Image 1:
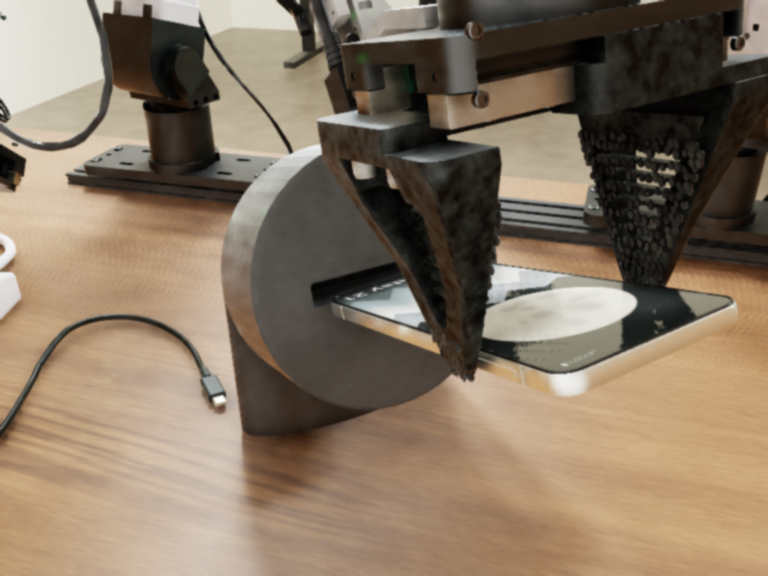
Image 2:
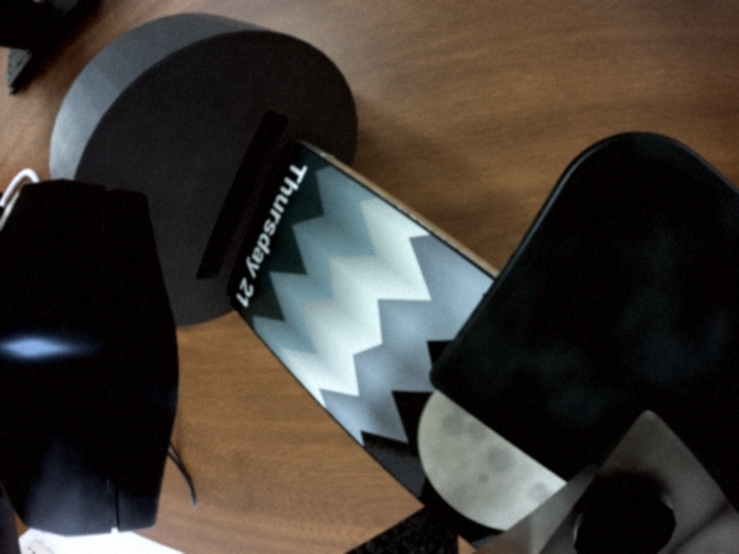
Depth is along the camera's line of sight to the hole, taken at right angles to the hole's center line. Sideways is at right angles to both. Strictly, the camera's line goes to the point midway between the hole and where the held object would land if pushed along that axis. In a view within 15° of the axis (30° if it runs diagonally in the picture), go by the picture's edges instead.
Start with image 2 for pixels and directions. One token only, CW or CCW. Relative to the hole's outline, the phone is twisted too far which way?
CCW
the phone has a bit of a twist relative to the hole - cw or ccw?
ccw
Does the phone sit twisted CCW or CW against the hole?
It sits twisted 2° CCW.
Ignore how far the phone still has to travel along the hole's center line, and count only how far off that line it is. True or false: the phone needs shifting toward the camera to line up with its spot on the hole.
True
